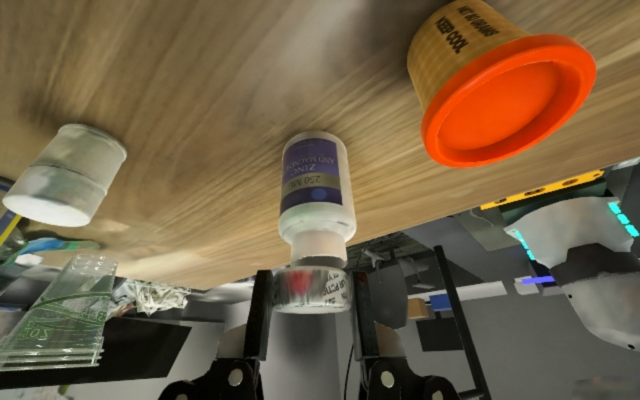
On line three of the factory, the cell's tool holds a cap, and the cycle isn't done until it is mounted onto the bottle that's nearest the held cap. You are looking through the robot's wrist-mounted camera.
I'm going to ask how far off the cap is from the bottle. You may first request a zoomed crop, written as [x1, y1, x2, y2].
[230, 210, 380, 360]
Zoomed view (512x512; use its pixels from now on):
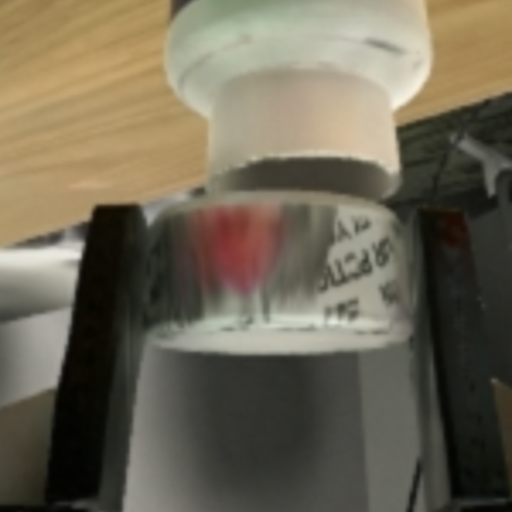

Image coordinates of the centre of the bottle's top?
[304, 188]

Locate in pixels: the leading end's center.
[275, 218]

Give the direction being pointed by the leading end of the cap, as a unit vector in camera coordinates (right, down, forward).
[-0.02, -0.87, 0.49]

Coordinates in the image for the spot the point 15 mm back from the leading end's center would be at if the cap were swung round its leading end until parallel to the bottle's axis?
[277, 321]

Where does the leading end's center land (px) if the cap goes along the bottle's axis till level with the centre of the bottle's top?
[274, 191]

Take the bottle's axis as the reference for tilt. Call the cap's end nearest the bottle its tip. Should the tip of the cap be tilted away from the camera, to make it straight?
Yes

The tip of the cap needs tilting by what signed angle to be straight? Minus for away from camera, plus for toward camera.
-3.7°

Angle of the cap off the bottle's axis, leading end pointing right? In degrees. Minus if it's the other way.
1.1

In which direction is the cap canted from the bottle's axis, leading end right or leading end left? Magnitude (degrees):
right, 1.1 degrees

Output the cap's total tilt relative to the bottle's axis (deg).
3.9 degrees
